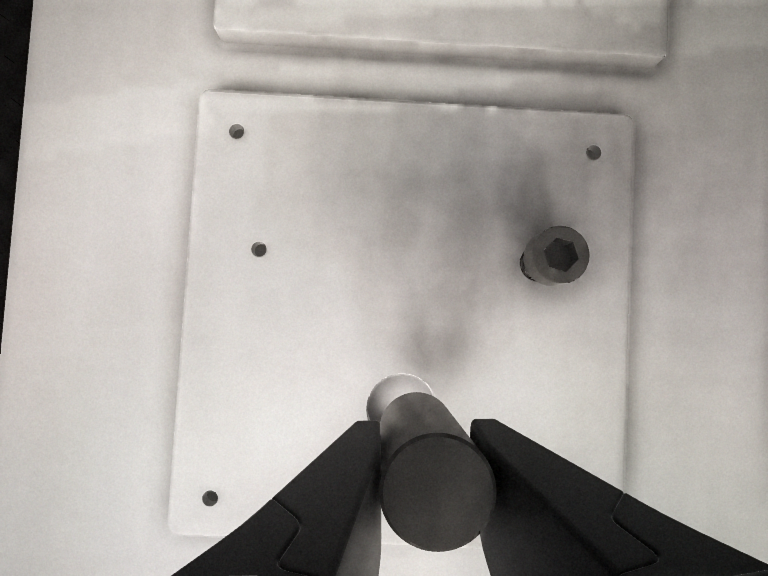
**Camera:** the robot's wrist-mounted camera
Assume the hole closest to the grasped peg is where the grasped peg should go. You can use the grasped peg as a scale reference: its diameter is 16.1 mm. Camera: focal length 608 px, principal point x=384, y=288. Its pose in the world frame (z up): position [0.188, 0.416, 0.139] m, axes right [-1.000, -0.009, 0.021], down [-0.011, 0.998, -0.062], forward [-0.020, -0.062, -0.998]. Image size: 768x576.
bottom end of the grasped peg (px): x=416, y=429
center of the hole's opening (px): x=401, y=409
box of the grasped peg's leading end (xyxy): [379, 391, 453, 466]
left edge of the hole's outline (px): x=366, y=409
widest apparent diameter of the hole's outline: 71 px
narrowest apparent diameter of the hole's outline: 70 px
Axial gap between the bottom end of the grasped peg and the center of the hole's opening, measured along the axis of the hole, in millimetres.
Hard to tell from nearly end-on: probably 11 to 27 mm. A side view would help.
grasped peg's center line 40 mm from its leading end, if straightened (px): x=435, y=474
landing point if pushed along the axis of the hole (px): x=411, y=417
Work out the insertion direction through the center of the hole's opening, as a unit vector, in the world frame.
[0.00, 0.00, -1.00]
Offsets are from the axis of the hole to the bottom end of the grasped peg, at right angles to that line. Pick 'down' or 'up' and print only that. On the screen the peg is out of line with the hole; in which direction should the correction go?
up
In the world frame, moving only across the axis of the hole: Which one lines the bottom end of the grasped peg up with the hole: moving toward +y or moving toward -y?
-y
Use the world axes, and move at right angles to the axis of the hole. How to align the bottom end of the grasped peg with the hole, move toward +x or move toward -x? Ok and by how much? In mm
+x, 2.3 mm
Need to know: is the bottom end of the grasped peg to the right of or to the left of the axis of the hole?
right
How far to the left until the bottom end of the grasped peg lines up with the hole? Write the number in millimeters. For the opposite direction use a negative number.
+2.3
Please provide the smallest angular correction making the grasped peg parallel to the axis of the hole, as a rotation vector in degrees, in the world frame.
[0, -1, 0]
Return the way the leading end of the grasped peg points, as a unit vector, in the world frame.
[-0.01, -0.01, -1.00]
